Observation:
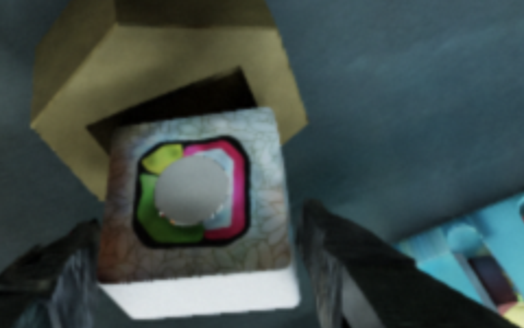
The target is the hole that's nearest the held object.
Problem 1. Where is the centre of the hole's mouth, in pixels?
(179, 125)
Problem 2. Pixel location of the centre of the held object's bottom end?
(201, 142)
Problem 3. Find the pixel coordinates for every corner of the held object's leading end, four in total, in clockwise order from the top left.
(113, 127), (272, 105), (282, 156), (140, 173)
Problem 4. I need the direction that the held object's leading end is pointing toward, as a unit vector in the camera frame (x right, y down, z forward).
[-0.01, -0.76, 0.65]
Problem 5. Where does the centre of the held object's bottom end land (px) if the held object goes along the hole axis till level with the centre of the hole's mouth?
(198, 129)
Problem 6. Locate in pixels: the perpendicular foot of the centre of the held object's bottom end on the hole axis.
(181, 138)
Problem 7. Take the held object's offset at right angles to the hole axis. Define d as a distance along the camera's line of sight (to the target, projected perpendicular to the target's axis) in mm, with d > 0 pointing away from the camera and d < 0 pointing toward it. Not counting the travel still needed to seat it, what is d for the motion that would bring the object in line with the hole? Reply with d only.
-2.9
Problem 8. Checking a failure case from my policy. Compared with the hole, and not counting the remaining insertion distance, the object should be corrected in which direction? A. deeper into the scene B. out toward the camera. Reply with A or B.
B
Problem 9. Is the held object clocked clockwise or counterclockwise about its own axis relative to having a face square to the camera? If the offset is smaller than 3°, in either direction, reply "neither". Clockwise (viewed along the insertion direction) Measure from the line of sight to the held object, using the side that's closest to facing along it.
counterclockwise
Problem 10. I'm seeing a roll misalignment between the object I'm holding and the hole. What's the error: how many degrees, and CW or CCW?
7° CW
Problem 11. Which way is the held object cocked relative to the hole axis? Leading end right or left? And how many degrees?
11° right
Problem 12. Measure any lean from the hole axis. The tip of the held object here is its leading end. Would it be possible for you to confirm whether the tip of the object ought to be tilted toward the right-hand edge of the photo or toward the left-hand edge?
It ought to be tilted toward the left-hand edge.
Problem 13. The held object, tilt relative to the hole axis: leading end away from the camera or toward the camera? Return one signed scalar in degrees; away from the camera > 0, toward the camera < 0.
-5
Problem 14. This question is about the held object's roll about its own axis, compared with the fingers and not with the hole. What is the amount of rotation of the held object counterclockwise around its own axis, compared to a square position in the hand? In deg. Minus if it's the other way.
8
